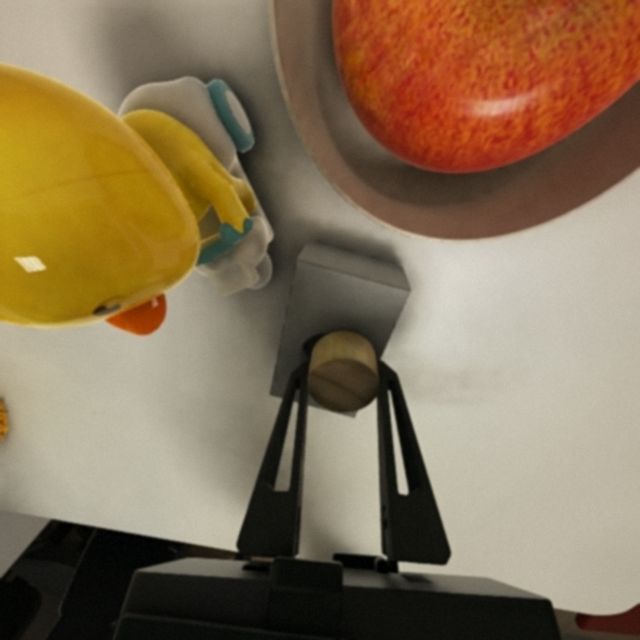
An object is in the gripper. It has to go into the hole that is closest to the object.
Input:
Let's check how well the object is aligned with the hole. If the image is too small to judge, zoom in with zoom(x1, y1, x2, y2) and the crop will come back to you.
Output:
zoom(240, 260, 420, 440)
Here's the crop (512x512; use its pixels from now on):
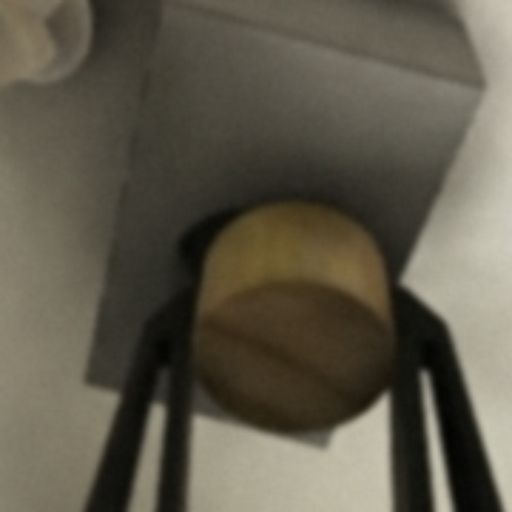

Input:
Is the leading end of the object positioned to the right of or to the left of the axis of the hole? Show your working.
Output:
Leading end at (293, 277), hole at (256, 285)
Gap along the axis ≈ 4.9 mm
Pushed straight in, it lands at (295, 260)
Its miss has a component of 34.9 px to the right
Scale that way ≈ 5.46 px/mm
Offset = 34.9 / 5.46 = 6.4 mm
Answer: right

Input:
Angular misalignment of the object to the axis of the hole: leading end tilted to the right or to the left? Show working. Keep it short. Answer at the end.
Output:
Leading end at (293, 277)
20 mm back along its center line: (293, 355)
If it were straight, that would be at (286, 354)
The difference has a component of 7.6 px to the right
At about 6.49 px/mm, that's 7.6 / 6.49 = 1.2 mm
Its rear end leans asin(1.2 / 20) = 3° that way, so its leading end points to the left
Answer: left

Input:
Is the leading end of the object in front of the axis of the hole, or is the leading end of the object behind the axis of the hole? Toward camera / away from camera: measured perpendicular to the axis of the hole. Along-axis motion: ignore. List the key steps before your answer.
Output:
Leading end at (293, 277), hole at (256, 285)
Gap along the axis ≈ 4.9 mm
Pushed straight in, it lands at (295, 260)
Its miss has a component of 29.7 px toward the viewer
Scale that way ≈ 4.4 px/mm
Offset = 29.7 / 4.4 = 6.7 mm
Answer: in front
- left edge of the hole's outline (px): (166, 272)
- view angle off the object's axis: 37°
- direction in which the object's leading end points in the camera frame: [0.07, -0.50, 0.87]
